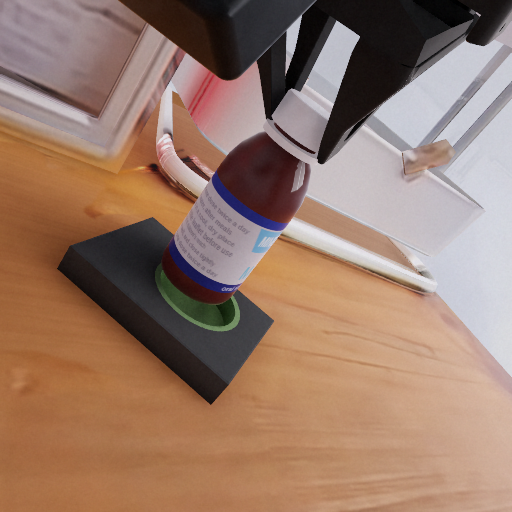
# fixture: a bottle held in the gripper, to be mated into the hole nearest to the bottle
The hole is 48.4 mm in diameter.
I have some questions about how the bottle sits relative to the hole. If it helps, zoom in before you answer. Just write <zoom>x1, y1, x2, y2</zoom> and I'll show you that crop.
<zoom>120, 110, 430, 420</zoom>
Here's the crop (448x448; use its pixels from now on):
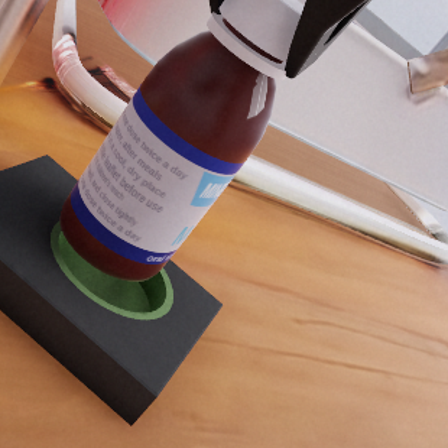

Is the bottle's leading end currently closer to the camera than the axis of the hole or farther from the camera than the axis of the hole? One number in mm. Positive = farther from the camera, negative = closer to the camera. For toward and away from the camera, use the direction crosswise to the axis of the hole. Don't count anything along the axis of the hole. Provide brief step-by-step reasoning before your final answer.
Bottom at (108, 243), hole at (114, 265)
Gap along the axis ≈ 5.4 mm
Pushed straight in, it lands at (100, 253)
Its miss has a component of 2.0 px farther from the camera
Scale that way ≈ 1.34 px/mm
Offset = 2.0 / 1.34 = 1.5 mm
Final answer: 1.5

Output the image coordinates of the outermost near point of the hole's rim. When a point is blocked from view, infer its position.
(93, 294)

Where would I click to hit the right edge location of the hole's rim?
(164, 301)

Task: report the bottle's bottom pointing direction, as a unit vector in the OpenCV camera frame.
[-0.56, 0.72, 0.41]

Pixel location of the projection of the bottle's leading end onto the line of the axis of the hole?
(121, 255)
